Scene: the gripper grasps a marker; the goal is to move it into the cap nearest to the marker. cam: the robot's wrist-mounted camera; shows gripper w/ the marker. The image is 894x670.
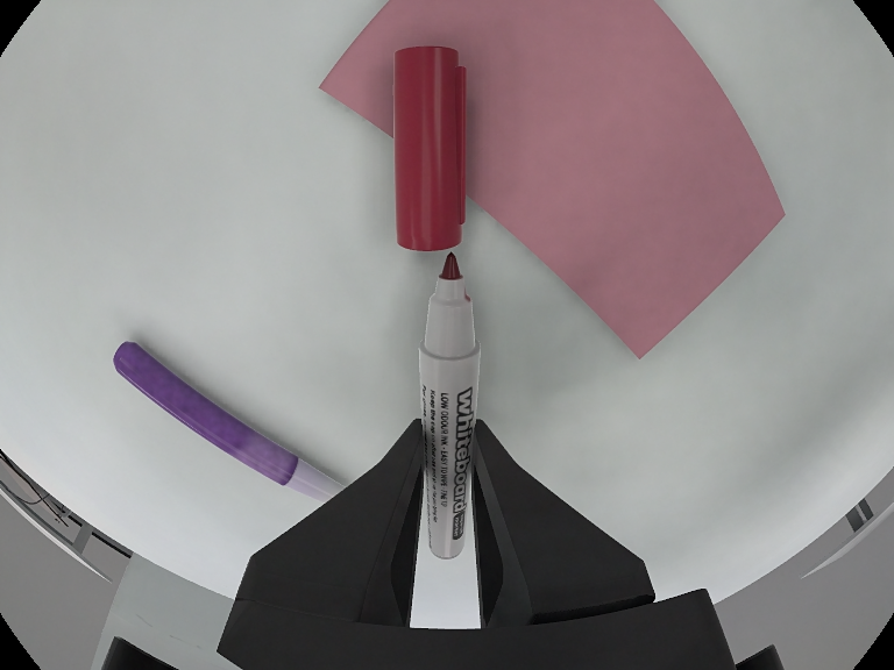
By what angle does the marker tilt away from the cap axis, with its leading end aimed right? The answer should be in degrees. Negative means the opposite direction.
1
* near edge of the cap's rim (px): [428, 250]
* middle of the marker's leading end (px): [451, 251]
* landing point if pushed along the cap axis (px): [451, 241]
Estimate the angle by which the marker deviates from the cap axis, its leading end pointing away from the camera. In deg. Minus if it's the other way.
7
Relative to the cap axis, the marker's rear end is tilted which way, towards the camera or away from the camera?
towards
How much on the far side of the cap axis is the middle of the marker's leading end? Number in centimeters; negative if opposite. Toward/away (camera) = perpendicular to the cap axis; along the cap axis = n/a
-0.1
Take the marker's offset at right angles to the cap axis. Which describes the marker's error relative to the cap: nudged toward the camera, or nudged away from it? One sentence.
It's nudged toward the camera.
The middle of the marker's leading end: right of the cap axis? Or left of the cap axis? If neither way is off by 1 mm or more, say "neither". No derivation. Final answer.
right
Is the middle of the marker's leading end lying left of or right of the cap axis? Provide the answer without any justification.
right
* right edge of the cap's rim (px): [458, 239]
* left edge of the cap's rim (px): [400, 240]
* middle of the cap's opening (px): [429, 240]
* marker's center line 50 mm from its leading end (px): [448, 417]
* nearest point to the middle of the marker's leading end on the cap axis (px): [429, 249]
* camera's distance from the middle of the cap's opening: 8.7 cm
